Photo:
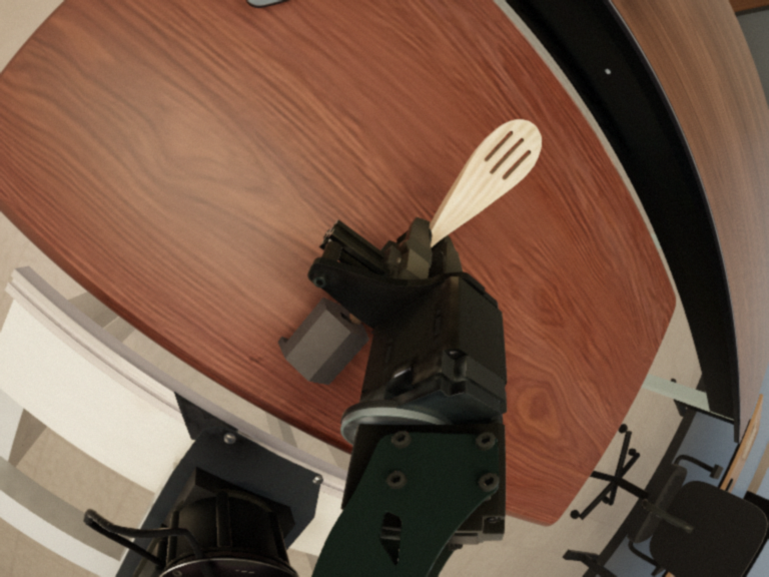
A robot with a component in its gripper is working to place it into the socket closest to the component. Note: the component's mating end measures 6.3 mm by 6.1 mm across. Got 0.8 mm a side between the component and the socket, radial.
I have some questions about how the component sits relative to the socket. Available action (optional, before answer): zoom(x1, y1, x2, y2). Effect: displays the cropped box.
zoom(300, 270, 410, 380)
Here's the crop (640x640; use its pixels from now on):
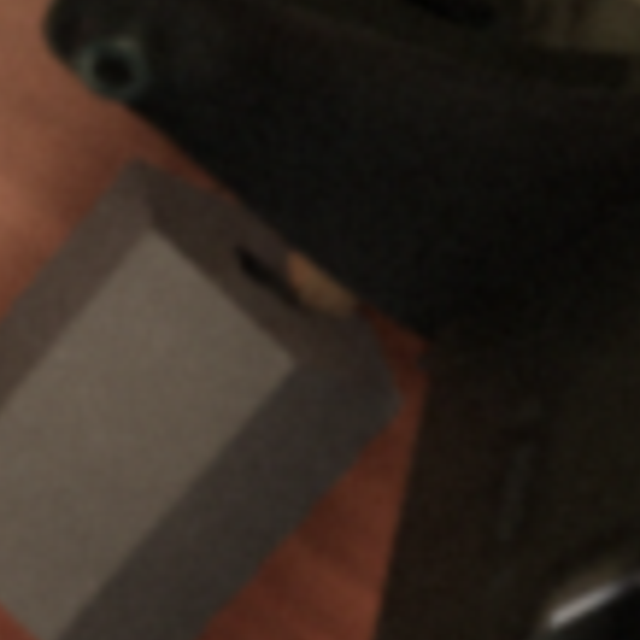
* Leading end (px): (314, 290)
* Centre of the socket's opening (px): (268, 278)
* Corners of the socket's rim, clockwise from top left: (233, 241), (293, 283), (305, 316), (243, 273)
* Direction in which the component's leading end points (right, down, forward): [-0.63, 0.67, 0.40]
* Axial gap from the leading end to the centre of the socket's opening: 1.1 mm
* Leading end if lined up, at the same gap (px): (275, 270)
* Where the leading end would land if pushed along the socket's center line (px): (307, 298)
